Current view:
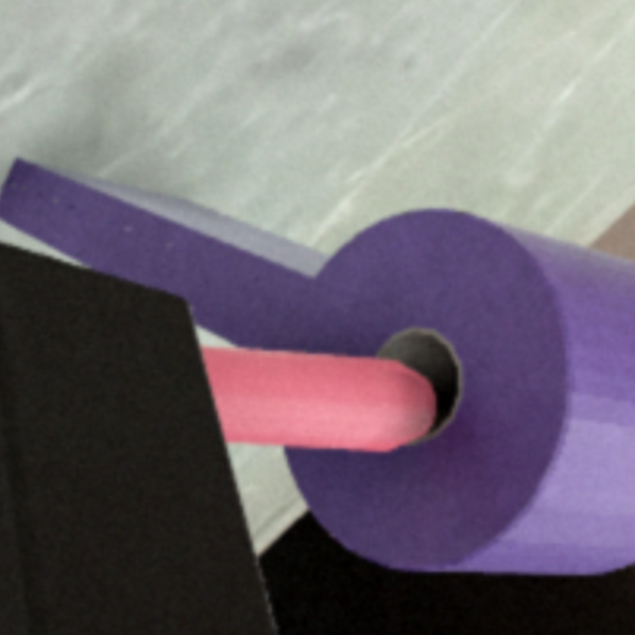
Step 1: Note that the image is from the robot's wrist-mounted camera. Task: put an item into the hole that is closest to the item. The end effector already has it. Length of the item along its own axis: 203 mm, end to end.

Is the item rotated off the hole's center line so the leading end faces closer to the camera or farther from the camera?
Closer
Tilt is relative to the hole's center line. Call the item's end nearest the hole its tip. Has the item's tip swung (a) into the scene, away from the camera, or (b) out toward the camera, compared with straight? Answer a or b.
b
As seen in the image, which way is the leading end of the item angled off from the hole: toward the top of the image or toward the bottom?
top
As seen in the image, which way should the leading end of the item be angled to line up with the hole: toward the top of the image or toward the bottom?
bottom
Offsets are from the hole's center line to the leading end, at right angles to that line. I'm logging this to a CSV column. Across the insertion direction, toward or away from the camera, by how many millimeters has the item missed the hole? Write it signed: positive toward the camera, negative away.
2.6
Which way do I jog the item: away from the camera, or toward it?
away
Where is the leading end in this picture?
[414, 407]
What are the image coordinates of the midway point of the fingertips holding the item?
[37, 377]
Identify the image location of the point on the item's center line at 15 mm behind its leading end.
[311, 398]
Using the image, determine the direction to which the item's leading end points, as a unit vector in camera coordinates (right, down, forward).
[0.75, 0.14, 0.64]
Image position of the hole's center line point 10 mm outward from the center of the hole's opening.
[360, 377]
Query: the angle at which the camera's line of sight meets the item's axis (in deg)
46
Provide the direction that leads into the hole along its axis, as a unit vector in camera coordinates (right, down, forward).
[0.62, 0.17, 0.77]
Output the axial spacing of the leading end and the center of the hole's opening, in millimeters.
2.9
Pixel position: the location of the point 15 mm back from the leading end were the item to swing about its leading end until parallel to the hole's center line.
[330, 395]
